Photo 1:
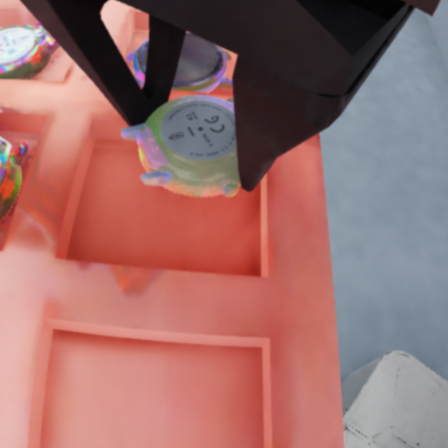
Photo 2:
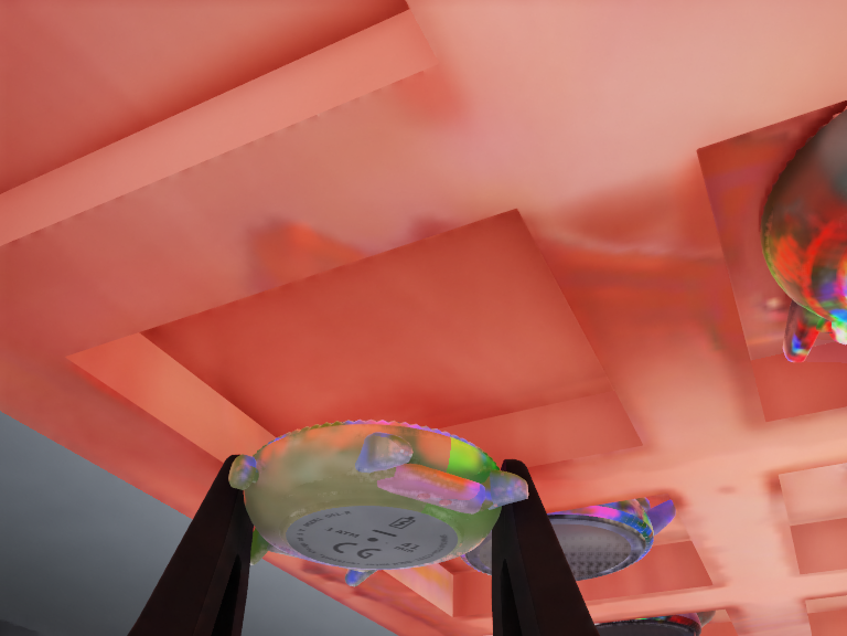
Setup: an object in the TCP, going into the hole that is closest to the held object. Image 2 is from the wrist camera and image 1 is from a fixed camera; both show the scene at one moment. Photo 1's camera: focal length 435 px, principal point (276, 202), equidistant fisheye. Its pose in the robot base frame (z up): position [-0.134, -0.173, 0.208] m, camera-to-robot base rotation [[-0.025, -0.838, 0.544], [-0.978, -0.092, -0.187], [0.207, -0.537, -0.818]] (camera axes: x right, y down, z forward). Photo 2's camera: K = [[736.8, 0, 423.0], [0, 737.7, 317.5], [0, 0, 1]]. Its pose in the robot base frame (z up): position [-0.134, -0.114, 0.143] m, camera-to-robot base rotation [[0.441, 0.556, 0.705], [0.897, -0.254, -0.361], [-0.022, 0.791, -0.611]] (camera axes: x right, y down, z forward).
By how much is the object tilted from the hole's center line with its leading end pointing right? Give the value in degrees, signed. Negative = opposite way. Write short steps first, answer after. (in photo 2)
Leading end at (375, 476)
10 mm back along its center line: (372, 533)
If it were straight, that would be at (371, 533)
The difference has a component of 1.1 px right
At about 6.23 px/mm, that's 1.1 / 6.23 = 0.2 mm
Its back end leans asin(0.2 / 10) = 1° that way, so its leading end points left
Final answer: -1
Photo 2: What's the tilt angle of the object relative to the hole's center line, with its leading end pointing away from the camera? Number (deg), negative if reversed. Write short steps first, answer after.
If it were straight, the object would be seen about 65° from end-on
It's seen about 65° from end-on
Its back end leans 65 - 65 = 0°
Final answer: 0
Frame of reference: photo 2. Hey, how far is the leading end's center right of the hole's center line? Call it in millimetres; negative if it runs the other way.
+0.8
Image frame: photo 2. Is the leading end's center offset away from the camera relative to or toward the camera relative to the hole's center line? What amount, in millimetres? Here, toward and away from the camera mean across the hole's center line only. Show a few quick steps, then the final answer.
Photo 2: leading end at (375, 476), hole at (375, 403)
Photo 1: leading end at (199, 149), hole at (169, 190)
Let g be the gap along the axis, d the offset away from photo 2's camera, and s the offset to the right in photo 2
s ≈ 0.8 mm
In photo 2 it looks 12.1 mm out along the axis: 0.86 g + 0.51 d = 12.1
In photo 1 it looks 10.6 mm across the axis (right is positive): 0.61 d - 0.8 s = 10.6
Solving: g = 3.1 mm, d = 18.4 mm
Final answer: away, 18.4 mm
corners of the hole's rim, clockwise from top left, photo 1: (92, 118), (266, 135), (269, 278), (53, 258)
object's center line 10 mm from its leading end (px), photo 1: (201, 130)
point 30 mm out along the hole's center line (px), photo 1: (169, 130)
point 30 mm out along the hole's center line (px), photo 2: (360, 608)
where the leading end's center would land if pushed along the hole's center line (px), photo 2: (376, 460)
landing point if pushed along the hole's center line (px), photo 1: (198, 155)
